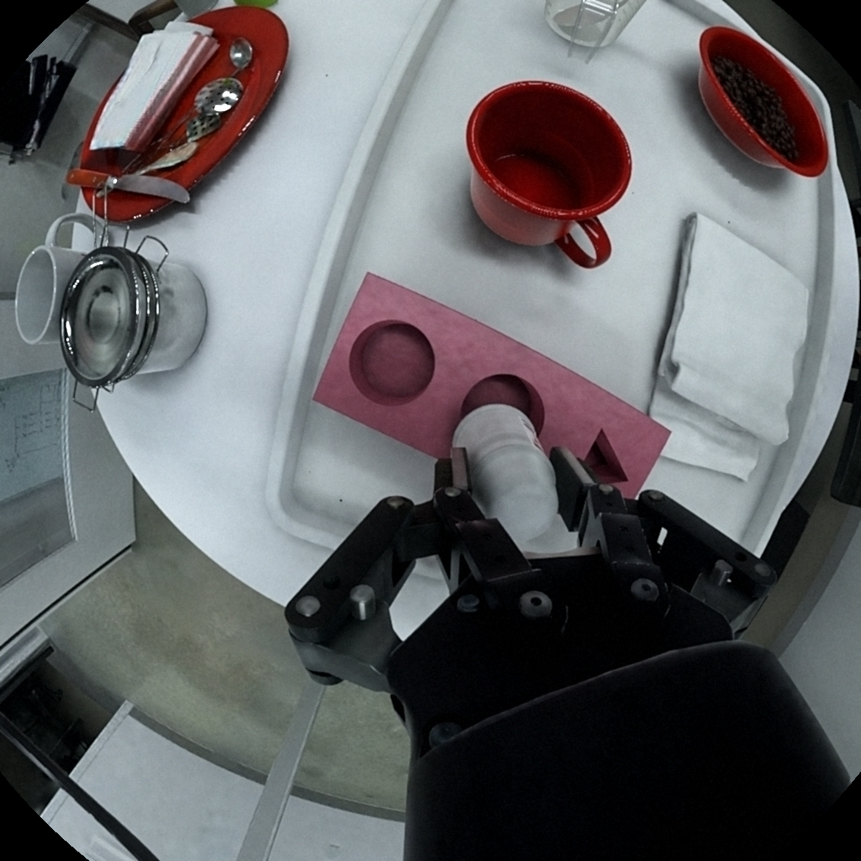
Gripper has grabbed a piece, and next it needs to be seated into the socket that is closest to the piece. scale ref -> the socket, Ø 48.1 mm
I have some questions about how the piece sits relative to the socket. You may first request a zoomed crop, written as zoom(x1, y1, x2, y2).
zoom(360, 310, 630, 580)
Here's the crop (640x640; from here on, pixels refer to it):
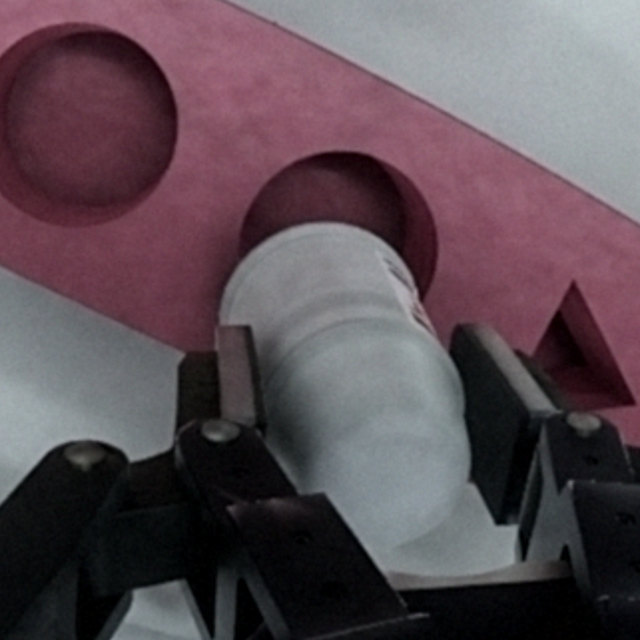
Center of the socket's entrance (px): [339, 252]
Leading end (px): [319, 318]
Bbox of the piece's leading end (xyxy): [219, 221, 416, 408]
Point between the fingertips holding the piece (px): [349, 369]
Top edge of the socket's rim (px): [342, 150]
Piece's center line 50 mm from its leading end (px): [361, 422]
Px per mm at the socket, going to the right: 4.2
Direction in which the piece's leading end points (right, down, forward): [0.01, -0.33, 0.94]
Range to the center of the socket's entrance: 21.3 cm
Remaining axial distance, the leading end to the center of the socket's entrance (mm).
Unclear when looking along the axis: roughly 6 to 28 mm. A look from the side would help.
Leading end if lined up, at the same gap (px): [346, 261]
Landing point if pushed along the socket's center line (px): [314, 306]
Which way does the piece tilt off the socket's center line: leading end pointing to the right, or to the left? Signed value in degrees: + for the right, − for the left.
-2
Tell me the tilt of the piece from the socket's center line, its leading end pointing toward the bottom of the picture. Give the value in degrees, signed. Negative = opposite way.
-6
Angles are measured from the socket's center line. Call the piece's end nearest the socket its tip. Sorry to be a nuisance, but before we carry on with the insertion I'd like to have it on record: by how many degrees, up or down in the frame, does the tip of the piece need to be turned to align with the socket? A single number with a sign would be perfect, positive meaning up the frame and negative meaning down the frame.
-6°
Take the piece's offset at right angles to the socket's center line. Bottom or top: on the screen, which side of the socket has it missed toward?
bottom
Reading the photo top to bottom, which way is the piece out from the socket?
Toward the bottom
